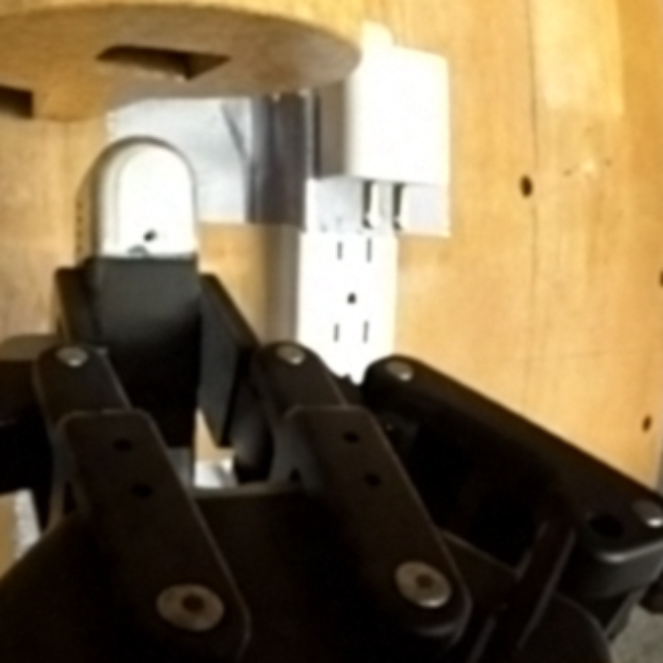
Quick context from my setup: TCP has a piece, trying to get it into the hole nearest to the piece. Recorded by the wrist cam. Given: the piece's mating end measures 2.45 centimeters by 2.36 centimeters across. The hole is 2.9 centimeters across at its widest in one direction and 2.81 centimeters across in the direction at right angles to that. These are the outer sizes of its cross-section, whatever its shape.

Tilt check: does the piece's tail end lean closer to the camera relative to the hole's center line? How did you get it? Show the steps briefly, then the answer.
If it were straight, the piece would be seen about 83° from end-on
It's seen about 75° from end-on
Its tail end leans 83 - 75 = 8° closer to the camera, so its leading end points farther from the camera
Answer: Yes

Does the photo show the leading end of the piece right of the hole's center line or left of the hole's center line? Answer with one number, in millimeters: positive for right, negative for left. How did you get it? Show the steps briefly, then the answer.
Leading end at (134, 145), hole at (154, 64)
Gap along the axis ≈ 18.3 mm
Pushed straight in, it lands at (134, 63)
Its miss has a component of 19.8 px left
Scale that way ≈ 4.54 px/mm
Offset = 19.8 / 4.54 = 4.4 mm
Answer: -4.4

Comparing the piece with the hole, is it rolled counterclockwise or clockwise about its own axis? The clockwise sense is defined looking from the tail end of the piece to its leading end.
Counterclockwise

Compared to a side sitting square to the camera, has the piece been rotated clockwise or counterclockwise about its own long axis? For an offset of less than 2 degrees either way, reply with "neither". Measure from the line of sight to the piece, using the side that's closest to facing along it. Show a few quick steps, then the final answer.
Across its leading end, its midline runs from (108, 144) to (159, 147)
Square to the camera, that would run from (107, 145) to (160, 145)
So it's rolled about 12° clockwise
Answer: Clockwise

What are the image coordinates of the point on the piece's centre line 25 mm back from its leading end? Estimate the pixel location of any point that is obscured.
(134, 259)

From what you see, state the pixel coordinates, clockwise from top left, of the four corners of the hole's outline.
(76, 72), (111, 43), (240, 56), (188, 81)

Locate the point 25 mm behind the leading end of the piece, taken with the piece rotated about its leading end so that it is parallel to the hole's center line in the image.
(131, 260)
